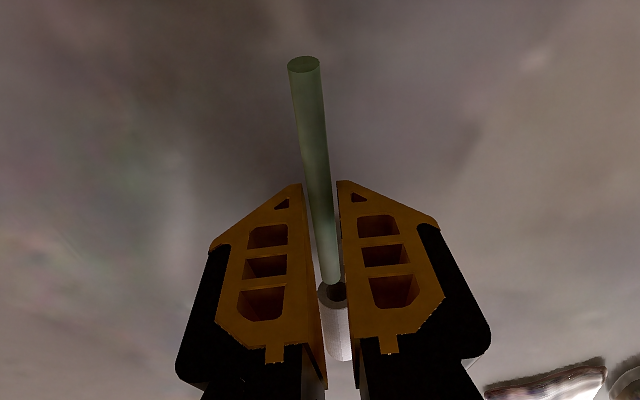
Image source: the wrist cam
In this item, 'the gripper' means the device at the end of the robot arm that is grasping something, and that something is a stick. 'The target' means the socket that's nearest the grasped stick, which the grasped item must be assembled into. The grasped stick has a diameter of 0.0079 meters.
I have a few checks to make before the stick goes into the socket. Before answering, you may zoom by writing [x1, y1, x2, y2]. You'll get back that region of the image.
[290, 230, 390, 330]
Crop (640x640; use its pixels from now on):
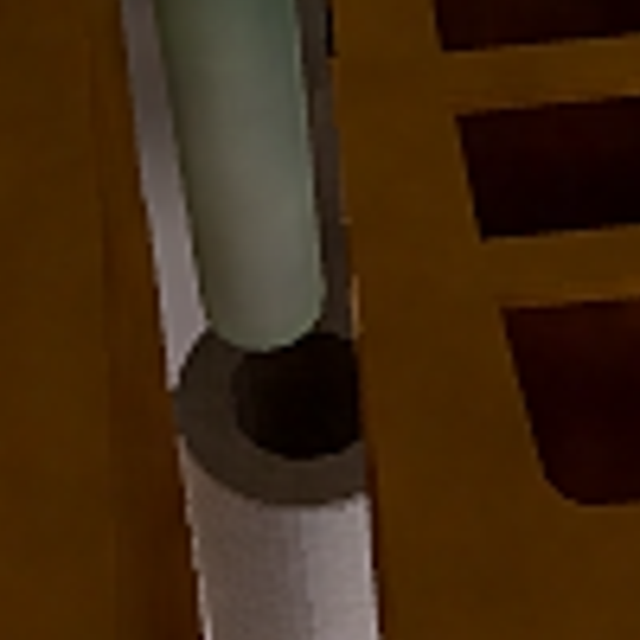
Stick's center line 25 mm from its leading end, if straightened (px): (229, 32)
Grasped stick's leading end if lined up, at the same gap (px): (296, 313)
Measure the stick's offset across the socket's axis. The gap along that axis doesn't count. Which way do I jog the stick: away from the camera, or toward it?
toward
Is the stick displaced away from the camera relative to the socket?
Yes
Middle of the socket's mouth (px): (305, 393)
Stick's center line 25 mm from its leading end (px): (232, 66)
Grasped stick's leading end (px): (262, 296)
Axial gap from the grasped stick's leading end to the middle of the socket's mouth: 0.87 cm
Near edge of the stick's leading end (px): (268, 350)
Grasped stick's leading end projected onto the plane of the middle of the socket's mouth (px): (272, 375)
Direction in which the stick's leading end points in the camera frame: [0.09, 0.67, 0.74]
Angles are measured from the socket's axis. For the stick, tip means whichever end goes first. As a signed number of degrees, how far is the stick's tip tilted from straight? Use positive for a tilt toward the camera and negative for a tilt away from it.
-6°
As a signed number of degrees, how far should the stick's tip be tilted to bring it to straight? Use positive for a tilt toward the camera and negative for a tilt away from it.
+6°
